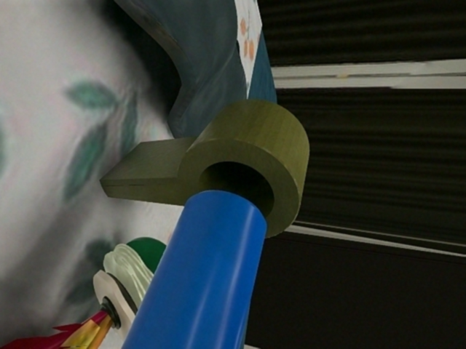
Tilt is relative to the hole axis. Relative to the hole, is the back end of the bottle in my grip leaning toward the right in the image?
Yes
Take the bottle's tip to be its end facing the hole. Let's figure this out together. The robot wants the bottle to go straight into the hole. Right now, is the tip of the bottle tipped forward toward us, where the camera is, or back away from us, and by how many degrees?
Forward toward us, 12 degrees.
